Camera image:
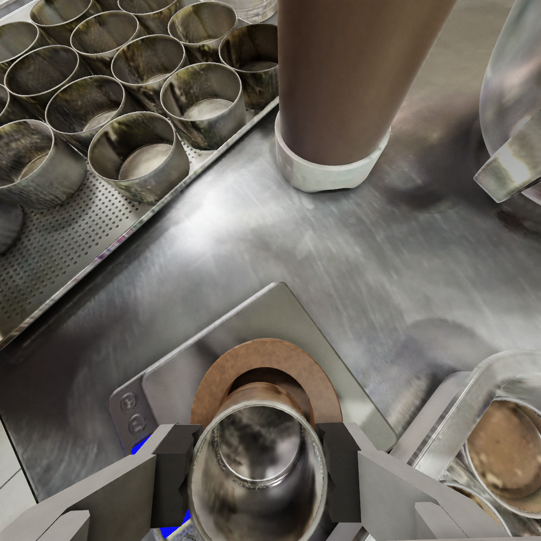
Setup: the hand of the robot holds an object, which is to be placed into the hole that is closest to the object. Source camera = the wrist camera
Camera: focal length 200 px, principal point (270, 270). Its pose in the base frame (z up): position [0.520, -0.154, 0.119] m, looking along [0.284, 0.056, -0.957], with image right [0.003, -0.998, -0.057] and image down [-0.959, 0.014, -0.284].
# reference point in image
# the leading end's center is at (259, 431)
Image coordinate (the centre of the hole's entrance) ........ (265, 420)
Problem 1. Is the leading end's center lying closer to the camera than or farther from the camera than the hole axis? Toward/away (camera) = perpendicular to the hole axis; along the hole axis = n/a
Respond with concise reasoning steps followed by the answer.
Leading end at (259, 431), hole at (265, 420)
Gap along the axis ≈ 3.4 mm
Pushed straight in, it lands at (260, 427)
Its miss has a component of 7.6 px farther from the camera
Scale that way ≈ 2.68 px/mm
Offset = 7.6 / 2.68 = 2.8 mm
=> Farther
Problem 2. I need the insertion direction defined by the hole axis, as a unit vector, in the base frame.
[0.00, 0.00, -1.00]
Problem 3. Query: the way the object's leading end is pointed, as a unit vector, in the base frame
[0.11, 0.10, -0.99]
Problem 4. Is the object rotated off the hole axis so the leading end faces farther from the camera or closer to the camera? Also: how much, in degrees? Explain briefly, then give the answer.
Leading end at (259, 431)
20 mm back along its center line: (258, 469)
If it were straight, that would be at (252, 461)
The difference has a component of 6.2 px farther from the camera
At about 3.81 px/mm, that's 6.2 / 3.81 = 1.6 mm
Its back end leans asin(1.6 / 20) = 5° that way, so its leading end points closer to the camera
=> Closer, 5 degrees
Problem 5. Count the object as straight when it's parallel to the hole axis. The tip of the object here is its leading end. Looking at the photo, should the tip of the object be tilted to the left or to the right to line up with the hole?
To the right.
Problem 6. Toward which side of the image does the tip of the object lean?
Left
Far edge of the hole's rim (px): (252, 480)
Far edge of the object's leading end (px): (247, 484)
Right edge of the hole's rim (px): (314, 435)
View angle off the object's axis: 28 degrees
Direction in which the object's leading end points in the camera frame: [-0.04, 0.18, 0.98]
